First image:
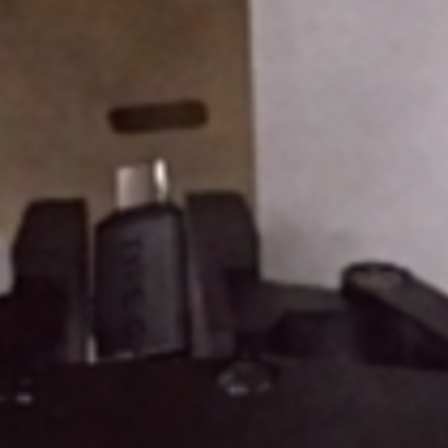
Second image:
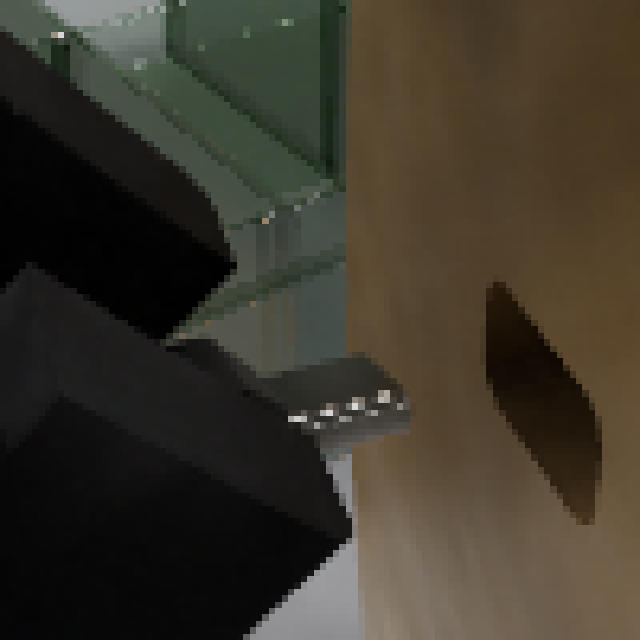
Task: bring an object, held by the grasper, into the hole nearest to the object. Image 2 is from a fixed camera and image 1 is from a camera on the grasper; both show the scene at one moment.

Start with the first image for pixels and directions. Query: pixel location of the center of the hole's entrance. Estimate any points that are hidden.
(158, 118)
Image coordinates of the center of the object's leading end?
(141, 165)
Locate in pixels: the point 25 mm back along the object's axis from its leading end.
(148, 351)
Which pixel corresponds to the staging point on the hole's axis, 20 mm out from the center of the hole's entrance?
(165, 252)
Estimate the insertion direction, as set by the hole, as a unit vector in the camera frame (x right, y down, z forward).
[-0.04, -0.83, 0.56]
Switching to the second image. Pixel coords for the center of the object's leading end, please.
(387, 390)
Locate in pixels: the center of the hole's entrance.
(537, 399)
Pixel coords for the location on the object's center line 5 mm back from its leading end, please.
(298, 411)
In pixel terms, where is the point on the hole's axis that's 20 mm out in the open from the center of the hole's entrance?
(177, 491)
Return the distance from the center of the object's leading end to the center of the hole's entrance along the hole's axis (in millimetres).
7.7 mm
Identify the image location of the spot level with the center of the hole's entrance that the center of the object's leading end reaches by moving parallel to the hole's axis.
(518, 359)
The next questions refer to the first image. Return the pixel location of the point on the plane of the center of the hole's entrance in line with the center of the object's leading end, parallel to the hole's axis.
(139, 116)
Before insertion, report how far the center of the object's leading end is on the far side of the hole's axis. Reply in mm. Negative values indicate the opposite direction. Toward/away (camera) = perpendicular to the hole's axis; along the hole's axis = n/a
-0.6
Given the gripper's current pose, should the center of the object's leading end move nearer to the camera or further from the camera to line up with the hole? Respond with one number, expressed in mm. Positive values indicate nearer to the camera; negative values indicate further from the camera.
-0.6
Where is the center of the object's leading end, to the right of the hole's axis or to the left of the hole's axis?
left
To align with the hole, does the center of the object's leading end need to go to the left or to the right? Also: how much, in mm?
right, 2.7 mm
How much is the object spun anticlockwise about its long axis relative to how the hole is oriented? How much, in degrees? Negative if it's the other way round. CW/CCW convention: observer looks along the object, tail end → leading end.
19
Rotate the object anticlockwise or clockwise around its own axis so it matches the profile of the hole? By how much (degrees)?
clockwise, 19°
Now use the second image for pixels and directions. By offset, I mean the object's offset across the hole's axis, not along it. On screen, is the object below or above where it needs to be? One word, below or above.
above
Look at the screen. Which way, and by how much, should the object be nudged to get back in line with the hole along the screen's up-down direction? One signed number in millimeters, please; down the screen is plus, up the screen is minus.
+2.4 mm
